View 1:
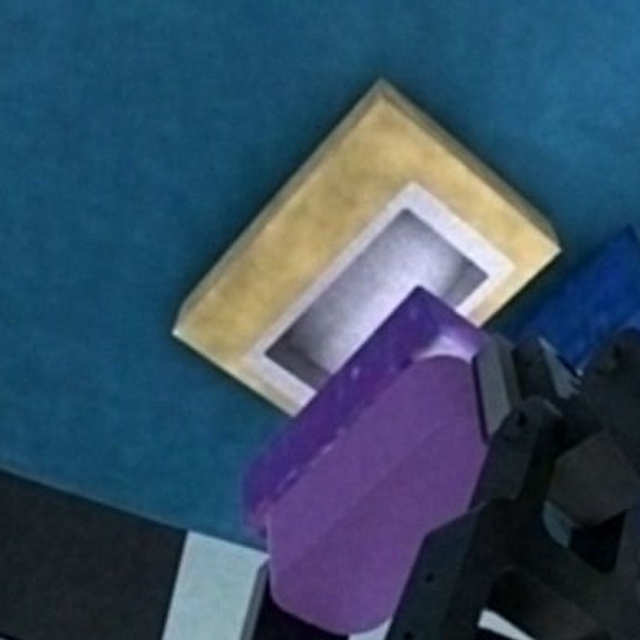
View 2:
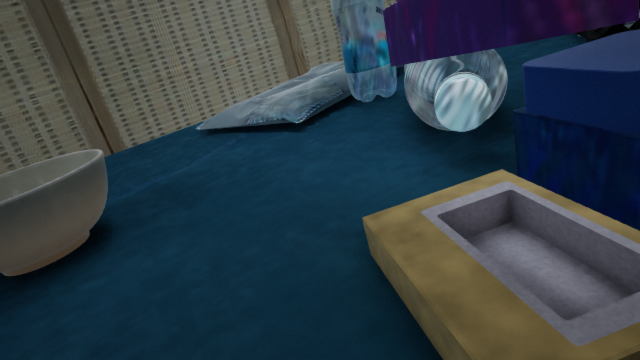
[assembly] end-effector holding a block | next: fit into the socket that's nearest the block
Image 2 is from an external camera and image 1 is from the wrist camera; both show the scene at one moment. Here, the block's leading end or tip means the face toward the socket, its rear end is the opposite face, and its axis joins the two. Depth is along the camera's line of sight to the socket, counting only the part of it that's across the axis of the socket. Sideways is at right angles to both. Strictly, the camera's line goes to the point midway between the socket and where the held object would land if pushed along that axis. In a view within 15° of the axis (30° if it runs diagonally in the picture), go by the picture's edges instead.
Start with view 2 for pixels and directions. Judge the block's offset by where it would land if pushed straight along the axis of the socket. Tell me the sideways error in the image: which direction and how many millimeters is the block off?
Left, 8.2 mm
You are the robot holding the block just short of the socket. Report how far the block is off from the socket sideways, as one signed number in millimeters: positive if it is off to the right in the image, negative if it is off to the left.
-8.2 mm
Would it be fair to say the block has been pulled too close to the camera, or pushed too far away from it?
pushed
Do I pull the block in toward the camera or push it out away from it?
Pull it in toward the camera, 3.2 mm.
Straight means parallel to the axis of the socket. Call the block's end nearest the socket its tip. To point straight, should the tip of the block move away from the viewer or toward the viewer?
away
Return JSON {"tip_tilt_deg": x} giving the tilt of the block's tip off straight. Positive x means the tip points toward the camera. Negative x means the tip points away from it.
{"tip_tilt_deg": 8}
